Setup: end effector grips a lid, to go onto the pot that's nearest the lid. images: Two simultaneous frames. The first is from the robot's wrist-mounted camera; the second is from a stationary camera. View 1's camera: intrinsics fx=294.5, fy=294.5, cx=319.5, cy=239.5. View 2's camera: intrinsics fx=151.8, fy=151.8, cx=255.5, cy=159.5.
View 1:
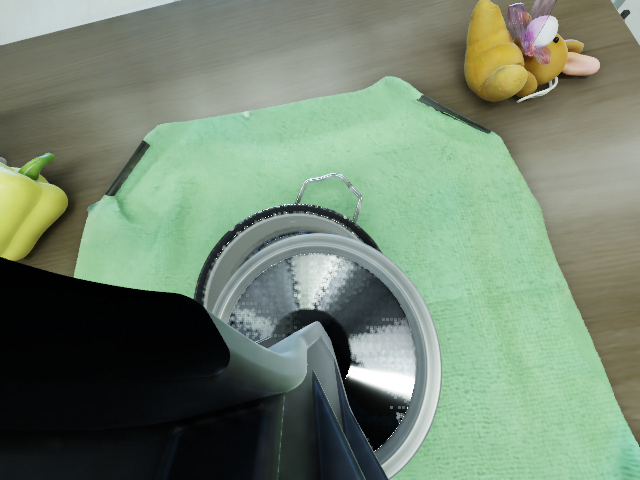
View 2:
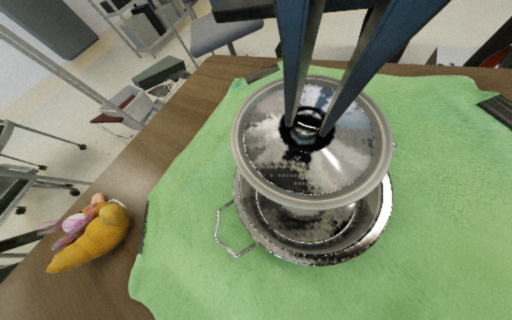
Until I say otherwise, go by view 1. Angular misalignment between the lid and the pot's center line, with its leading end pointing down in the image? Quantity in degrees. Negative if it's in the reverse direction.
-1.1
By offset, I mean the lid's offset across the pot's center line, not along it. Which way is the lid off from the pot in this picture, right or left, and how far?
Right, 12 mm
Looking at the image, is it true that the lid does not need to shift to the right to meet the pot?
Yes
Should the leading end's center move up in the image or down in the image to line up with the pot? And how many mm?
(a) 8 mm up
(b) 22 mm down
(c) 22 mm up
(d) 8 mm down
c
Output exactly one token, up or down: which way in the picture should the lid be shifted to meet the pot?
up
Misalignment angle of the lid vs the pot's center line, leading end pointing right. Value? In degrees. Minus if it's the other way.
9.8
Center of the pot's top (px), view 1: (291, 299)
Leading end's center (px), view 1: (311, 351)
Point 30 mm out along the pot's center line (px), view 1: (275, 293)
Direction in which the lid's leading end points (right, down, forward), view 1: [0.27, 0.24, 0.93]
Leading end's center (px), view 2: (304, 131)
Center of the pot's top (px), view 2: (301, 176)
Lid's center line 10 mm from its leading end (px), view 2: (307, 122)
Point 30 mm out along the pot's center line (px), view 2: (301, 155)
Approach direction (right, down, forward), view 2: [0.26, 0.45, 0.85]
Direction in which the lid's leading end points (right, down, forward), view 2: [0.12, 0.38, 0.92]
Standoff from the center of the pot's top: 16 mm
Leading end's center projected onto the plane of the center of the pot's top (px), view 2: (304, 145)
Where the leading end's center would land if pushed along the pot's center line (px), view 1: (315, 348)
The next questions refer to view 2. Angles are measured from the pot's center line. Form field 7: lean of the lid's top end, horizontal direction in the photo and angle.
Right, 8.9°
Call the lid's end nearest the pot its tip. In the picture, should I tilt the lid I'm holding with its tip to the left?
No
